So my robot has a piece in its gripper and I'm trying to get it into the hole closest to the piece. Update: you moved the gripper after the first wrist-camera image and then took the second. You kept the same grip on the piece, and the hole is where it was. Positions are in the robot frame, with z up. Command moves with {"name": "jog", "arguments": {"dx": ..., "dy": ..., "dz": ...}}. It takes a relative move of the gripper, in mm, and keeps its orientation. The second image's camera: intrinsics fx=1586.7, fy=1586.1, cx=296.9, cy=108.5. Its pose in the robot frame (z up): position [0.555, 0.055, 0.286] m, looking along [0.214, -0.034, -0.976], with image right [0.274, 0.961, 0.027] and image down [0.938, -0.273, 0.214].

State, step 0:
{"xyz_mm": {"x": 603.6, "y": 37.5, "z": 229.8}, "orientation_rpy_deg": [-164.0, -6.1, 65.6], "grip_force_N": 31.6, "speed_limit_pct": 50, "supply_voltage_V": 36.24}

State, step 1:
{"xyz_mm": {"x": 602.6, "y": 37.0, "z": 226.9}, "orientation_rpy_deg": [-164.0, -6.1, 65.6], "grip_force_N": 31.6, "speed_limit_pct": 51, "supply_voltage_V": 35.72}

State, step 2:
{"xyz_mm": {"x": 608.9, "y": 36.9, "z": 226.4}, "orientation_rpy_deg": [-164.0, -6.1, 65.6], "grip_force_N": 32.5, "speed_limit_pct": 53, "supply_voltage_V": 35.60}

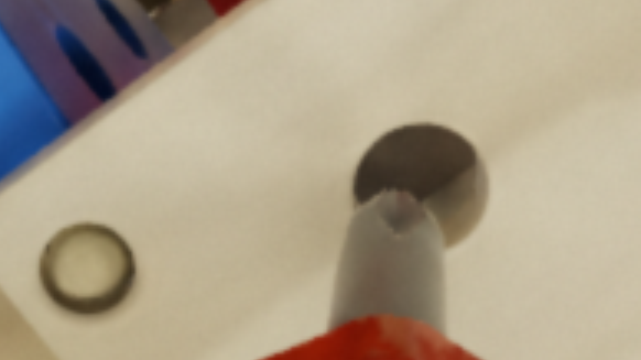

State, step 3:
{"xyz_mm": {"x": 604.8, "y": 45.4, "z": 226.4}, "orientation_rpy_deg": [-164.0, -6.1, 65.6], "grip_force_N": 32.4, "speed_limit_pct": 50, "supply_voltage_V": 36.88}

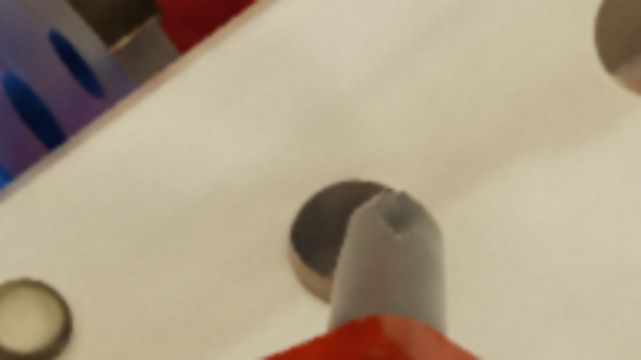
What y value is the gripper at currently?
45.4
